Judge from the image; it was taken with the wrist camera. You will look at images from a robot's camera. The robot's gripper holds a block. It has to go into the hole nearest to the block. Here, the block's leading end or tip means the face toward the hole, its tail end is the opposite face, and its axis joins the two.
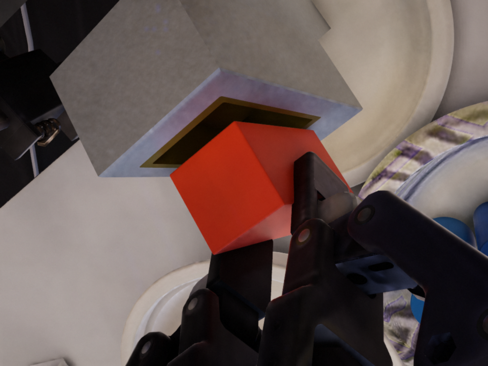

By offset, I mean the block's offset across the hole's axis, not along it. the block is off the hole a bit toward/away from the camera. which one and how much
away, 7 mm

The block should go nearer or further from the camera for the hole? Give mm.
Nearer, 7 mm.
